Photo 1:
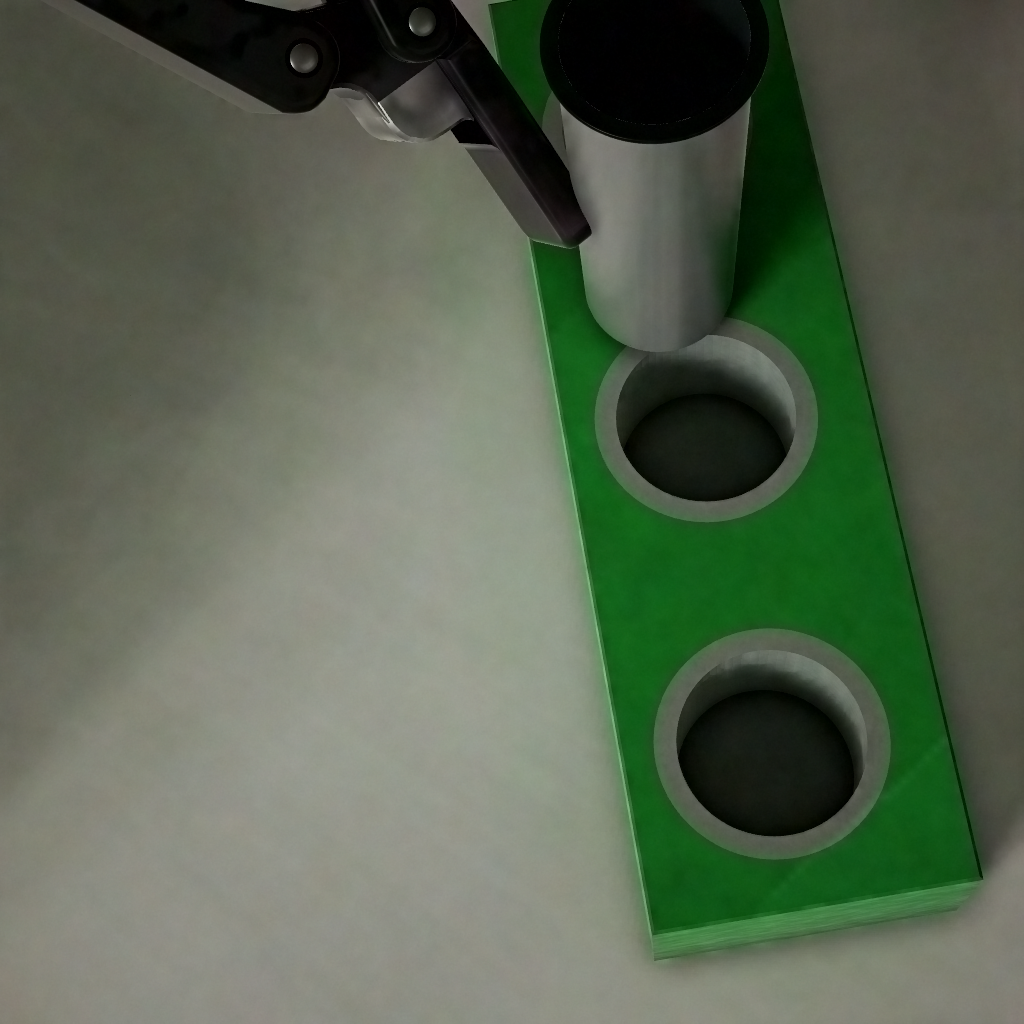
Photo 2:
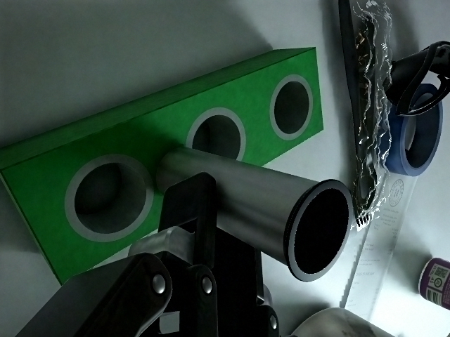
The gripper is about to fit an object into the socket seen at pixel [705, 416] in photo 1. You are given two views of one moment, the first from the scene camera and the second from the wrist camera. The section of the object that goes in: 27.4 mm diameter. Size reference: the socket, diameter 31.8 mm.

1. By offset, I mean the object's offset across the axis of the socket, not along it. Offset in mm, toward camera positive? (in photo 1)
-24.9 mm
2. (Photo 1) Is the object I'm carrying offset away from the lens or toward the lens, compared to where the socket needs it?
It's offset away from the lens.
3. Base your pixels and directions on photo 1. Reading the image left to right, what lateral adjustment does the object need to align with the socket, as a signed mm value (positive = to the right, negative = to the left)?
+8.4 mm
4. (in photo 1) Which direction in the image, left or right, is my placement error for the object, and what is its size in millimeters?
Left, 8.4 mm
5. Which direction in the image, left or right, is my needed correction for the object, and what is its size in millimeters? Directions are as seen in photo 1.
Right, 8.4 mm
